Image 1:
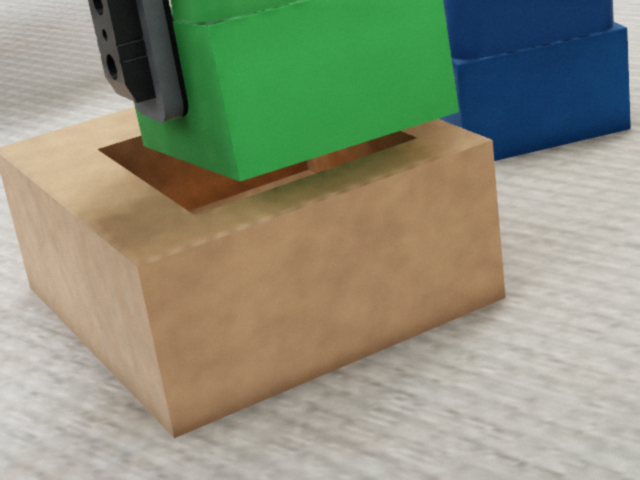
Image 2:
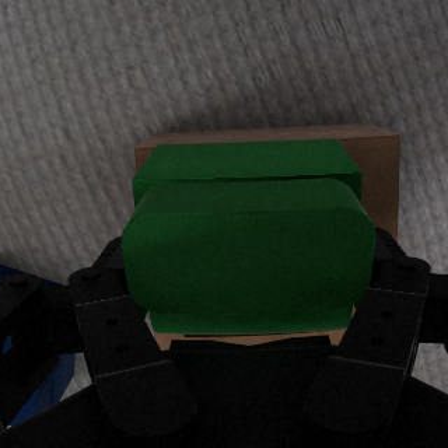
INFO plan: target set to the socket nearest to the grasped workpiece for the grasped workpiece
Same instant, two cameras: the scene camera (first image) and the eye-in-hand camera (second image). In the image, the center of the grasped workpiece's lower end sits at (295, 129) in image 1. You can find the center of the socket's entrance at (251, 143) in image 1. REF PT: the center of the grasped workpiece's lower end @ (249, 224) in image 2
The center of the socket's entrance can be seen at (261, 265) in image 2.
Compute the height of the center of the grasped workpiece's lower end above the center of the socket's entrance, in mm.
8

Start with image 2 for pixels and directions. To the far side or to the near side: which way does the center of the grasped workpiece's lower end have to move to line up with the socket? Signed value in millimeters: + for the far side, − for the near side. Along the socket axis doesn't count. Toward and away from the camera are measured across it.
20

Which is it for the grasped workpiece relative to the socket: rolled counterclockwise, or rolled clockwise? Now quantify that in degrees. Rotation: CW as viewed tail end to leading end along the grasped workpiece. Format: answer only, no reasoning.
1° clockwise

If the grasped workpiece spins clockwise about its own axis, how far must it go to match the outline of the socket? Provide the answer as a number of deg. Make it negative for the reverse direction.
-1

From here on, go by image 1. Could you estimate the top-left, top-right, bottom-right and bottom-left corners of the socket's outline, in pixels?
(96, 149), (296, 87), (417, 138), (194, 215)

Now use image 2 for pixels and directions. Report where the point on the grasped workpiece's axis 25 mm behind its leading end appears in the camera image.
(249, 258)

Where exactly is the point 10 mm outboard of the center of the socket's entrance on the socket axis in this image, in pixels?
(262, 275)

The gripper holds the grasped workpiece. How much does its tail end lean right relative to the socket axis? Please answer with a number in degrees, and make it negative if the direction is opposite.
-1

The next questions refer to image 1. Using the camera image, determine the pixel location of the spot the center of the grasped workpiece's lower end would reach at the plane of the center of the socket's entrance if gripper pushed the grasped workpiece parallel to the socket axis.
(299, 157)

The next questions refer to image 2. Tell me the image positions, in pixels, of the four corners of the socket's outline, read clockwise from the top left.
(170, 187), (345, 178), (341, 329), (183, 337)

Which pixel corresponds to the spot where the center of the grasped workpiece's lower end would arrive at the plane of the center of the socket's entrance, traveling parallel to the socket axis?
(248, 218)

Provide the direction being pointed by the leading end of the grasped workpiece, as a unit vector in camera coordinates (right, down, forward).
[0.05, -0.19, 0.98]

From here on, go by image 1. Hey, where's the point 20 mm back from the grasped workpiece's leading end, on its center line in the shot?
(280, 55)

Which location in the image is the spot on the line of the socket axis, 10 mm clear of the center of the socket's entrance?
(245, 109)

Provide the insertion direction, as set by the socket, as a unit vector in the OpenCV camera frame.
[0.13, 0.90, 0.42]

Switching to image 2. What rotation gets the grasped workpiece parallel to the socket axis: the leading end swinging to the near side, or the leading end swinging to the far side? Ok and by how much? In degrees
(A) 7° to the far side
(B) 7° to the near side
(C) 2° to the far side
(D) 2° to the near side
A
